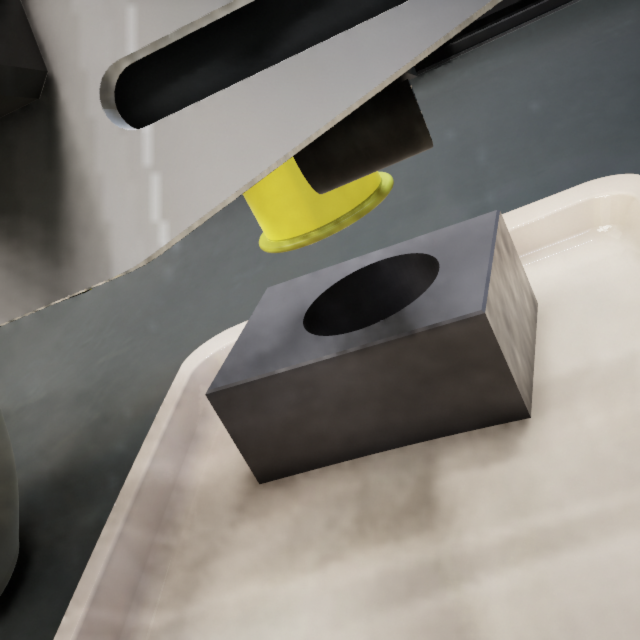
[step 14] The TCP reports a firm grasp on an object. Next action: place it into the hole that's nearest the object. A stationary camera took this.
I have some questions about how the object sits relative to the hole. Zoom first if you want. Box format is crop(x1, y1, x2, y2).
crop(200, 0, 520, 320)
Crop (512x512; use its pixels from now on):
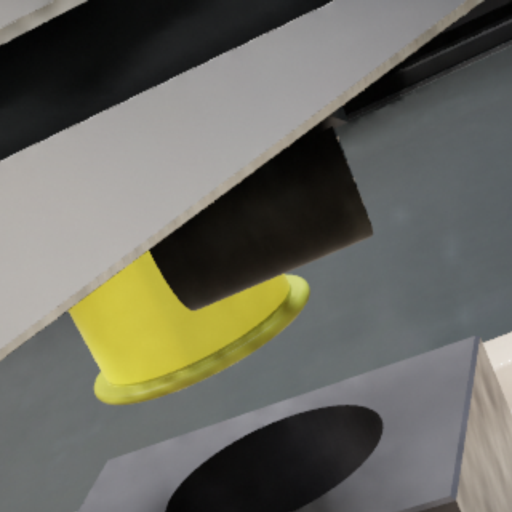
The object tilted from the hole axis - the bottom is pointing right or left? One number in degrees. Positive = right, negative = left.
1
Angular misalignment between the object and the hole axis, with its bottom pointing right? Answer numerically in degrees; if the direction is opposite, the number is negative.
1
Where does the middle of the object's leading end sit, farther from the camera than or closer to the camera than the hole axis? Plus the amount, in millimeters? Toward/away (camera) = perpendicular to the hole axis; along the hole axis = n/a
farther, 2 mm
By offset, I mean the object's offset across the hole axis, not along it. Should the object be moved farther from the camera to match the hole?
No
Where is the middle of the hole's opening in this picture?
(271, 468)
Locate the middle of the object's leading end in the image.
(203, 343)
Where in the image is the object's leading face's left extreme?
(97, 398)
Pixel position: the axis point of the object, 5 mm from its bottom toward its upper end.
(187, 313)
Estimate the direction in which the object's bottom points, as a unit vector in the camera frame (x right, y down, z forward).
[0.45, 0.82, 0.36]
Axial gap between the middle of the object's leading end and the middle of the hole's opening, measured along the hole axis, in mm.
21 mm
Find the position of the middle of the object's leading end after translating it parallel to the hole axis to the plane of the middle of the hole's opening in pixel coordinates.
(263, 465)
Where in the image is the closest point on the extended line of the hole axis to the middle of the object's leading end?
(211, 344)
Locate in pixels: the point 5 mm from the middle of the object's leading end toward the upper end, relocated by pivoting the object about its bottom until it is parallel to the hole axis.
(188, 313)
